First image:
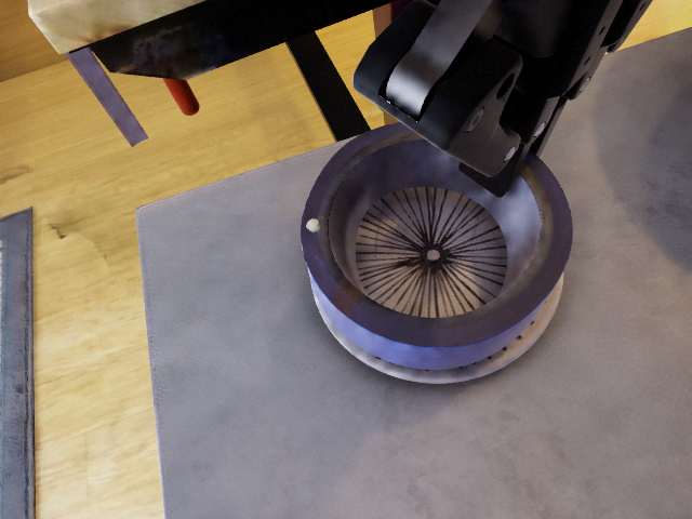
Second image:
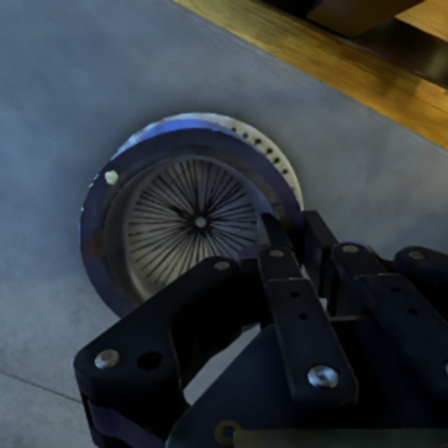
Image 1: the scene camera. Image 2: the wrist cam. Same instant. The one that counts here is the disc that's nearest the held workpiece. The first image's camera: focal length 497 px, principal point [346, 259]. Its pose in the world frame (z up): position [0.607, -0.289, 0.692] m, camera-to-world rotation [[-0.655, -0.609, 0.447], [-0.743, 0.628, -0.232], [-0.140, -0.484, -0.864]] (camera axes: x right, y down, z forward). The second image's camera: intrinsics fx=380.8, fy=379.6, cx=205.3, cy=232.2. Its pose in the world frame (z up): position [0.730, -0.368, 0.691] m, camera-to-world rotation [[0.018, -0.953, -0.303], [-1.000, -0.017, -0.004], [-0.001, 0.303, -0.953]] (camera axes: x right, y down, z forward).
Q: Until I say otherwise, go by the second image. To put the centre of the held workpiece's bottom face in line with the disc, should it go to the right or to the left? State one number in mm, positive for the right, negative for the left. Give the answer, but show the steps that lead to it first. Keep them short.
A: Leading end at [193, 225], disc at [199, 221]
Gap along the axis ≈ 8.4 mm
Pushed straight on, it lands at [193, 220]
Its miss has a component of 5.8 px to the left
Scale that way ≈ 2.01 px/mm
Offset = 5.8 / 2.01 = 2.9 mm
=> 2.9
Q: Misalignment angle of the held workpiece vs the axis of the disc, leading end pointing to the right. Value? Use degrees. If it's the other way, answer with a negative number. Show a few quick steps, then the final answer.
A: Leading end at [193, 225]
20 mm back along its center line: [190, 240]
If it were straight, that would be at [191, 238]
The difference has a component of 0.8 px to the left
At about 2.34 px/mm, that's 0.8 / 2.34 = 0.3 mm
Its tail end leans asin(0.3 / 20) = 1° that way, so its leading end points to the right
=> 1
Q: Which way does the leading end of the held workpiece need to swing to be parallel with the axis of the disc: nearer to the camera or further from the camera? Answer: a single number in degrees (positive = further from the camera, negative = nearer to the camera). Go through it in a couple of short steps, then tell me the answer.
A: If it were straight, the held workpiece would be seen about 17° from end-on
It's seen about 19° from end-on
Its tail end leans 19 - 17 = 2° further from the camera, so its leading end points nearer to the camera
=> 2
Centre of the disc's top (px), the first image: [431, 255]
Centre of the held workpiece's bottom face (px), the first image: [426, 248]
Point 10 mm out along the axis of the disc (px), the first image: [432, 243]
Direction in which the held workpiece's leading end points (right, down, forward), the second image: [0.02, -0.34, 0.94]
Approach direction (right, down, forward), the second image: [0.00, -0.30, 0.95]
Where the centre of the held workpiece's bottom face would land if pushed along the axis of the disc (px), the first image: [426, 259]
